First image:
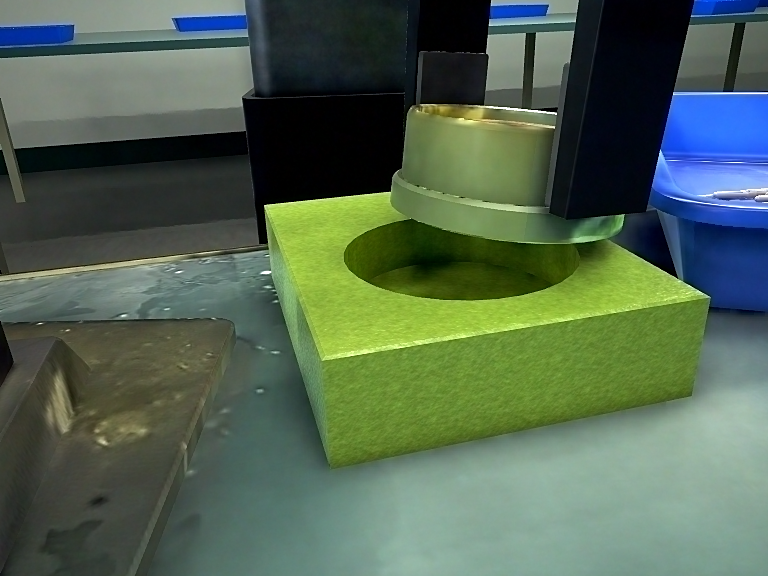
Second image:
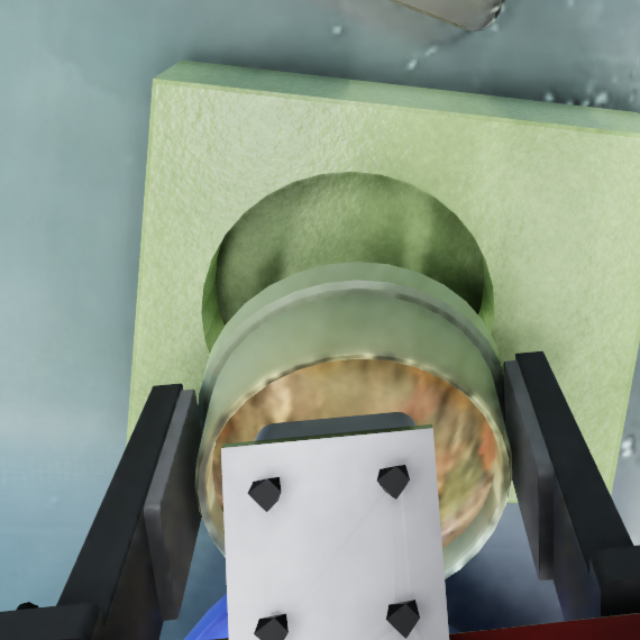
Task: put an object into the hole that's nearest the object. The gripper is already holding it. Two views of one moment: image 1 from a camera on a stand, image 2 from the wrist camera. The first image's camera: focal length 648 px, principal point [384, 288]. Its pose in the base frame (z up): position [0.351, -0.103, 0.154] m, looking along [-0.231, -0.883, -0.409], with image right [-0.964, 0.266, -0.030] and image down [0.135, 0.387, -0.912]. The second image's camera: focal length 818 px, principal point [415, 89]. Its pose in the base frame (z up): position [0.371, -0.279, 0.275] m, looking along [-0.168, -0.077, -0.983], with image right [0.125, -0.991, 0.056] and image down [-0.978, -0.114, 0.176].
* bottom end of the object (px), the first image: [502, 213]
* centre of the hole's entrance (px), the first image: [459, 250]
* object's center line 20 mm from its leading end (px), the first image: [511, 152]
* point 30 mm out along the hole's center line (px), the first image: [461, 158]
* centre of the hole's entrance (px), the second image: [349, 312]
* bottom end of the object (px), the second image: [355, 392]
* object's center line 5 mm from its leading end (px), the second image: [355, 405]
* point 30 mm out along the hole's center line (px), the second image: [346, 373]
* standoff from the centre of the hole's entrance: 10 mm
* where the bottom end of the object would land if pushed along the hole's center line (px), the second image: [355, 372]
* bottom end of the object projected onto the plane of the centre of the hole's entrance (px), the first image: [501, 241]

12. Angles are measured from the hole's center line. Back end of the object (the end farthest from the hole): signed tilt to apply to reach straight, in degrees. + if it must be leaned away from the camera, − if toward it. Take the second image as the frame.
-7.1°

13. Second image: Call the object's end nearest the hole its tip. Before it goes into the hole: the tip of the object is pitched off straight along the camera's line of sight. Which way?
Toward the lens

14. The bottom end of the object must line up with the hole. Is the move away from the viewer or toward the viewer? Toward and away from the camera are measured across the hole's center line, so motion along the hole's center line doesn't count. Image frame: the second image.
toward

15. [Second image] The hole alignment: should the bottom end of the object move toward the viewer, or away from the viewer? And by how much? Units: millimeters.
16 mm toward

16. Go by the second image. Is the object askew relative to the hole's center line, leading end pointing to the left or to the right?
left
